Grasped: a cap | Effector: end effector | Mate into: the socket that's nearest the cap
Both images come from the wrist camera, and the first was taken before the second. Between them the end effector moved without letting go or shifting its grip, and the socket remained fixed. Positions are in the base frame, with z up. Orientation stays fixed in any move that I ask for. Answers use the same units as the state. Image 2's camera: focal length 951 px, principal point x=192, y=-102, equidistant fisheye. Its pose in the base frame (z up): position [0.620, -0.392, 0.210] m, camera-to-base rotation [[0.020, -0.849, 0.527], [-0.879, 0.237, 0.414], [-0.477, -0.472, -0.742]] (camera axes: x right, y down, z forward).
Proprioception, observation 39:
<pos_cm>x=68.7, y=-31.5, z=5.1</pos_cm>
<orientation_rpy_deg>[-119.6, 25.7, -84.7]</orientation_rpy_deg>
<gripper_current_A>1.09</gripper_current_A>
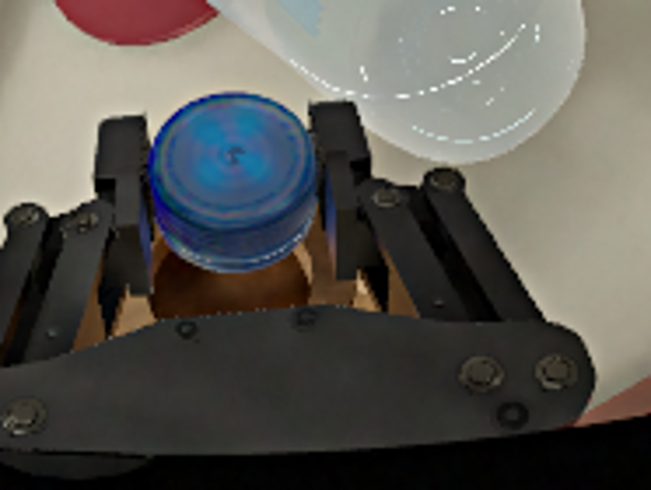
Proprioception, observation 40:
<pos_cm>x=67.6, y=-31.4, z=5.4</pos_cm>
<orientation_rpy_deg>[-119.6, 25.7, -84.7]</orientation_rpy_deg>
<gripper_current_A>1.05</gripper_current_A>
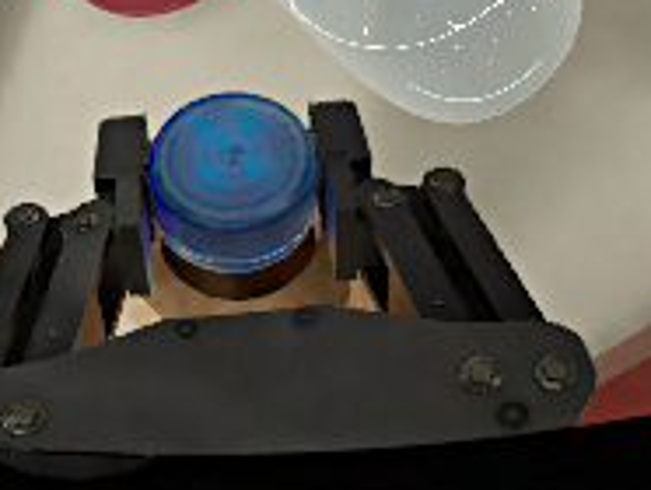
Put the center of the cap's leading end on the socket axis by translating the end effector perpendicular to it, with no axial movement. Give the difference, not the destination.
x=-0.2, y=-0.1, z=0.0

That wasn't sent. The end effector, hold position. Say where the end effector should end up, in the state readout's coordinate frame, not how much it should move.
x=67.6, y=-31.4, z=5.4
